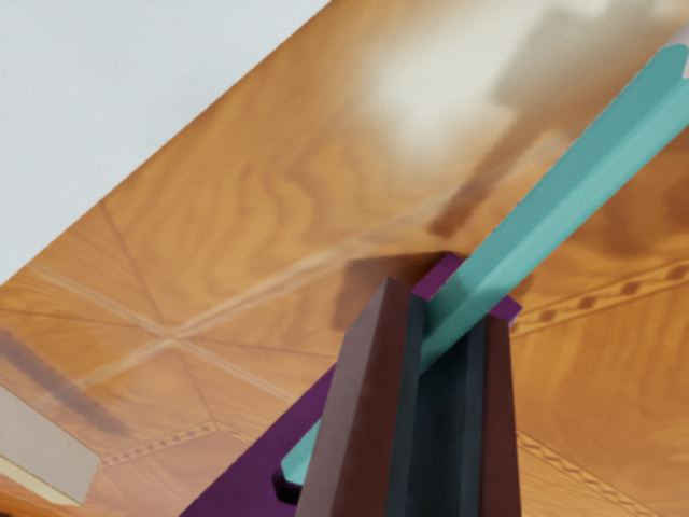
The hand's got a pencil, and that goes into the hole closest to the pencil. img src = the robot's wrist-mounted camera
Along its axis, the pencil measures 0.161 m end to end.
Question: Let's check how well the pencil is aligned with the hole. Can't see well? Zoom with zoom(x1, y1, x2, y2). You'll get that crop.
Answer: zoom(220, 407, 330, 517)
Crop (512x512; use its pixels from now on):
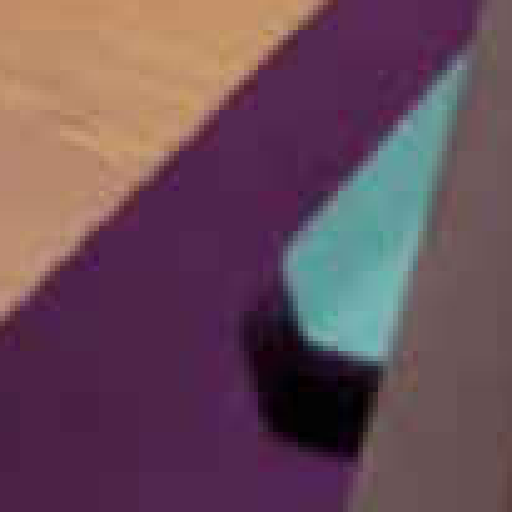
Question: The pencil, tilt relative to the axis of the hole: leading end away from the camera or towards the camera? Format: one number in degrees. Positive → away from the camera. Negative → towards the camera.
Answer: -4.1
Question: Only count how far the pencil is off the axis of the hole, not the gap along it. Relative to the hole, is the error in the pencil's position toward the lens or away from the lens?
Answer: Toward the lens
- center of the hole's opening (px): (350, 352)
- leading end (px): (357, 283)
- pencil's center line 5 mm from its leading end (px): (387, 253)
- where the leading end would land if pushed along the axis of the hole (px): (328, 394)
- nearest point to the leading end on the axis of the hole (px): (381, 238)
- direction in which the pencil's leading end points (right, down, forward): [-0.36, 0.53, 0.77]
